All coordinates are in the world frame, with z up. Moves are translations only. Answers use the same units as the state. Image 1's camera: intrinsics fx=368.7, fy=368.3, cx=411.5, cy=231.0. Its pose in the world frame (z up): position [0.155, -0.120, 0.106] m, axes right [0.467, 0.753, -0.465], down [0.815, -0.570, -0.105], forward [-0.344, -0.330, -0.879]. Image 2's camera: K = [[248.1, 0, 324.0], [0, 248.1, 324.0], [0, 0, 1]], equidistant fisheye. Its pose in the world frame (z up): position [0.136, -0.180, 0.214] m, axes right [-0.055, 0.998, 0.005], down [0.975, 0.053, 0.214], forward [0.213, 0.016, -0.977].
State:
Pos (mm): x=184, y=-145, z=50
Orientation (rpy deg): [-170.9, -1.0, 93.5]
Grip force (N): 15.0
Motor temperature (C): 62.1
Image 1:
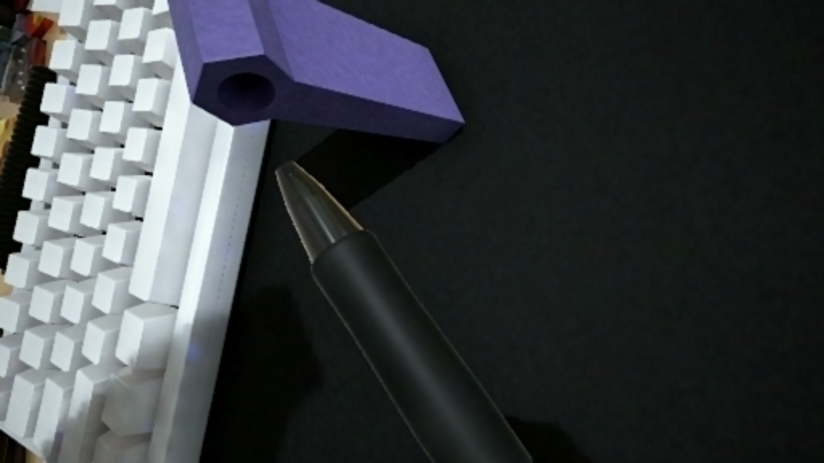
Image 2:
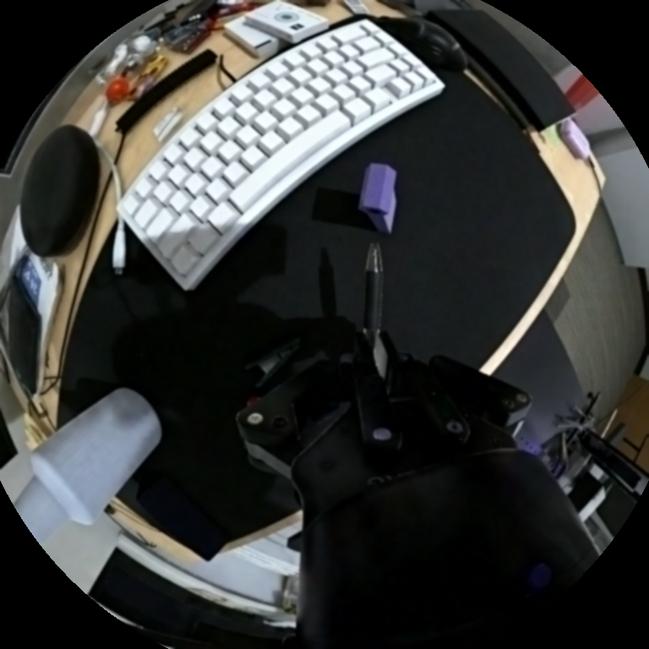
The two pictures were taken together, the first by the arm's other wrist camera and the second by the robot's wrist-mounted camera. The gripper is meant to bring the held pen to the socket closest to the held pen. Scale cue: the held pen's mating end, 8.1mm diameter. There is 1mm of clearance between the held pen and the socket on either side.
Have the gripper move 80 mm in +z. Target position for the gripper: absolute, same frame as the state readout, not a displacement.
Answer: x=184, y=-145, z=130
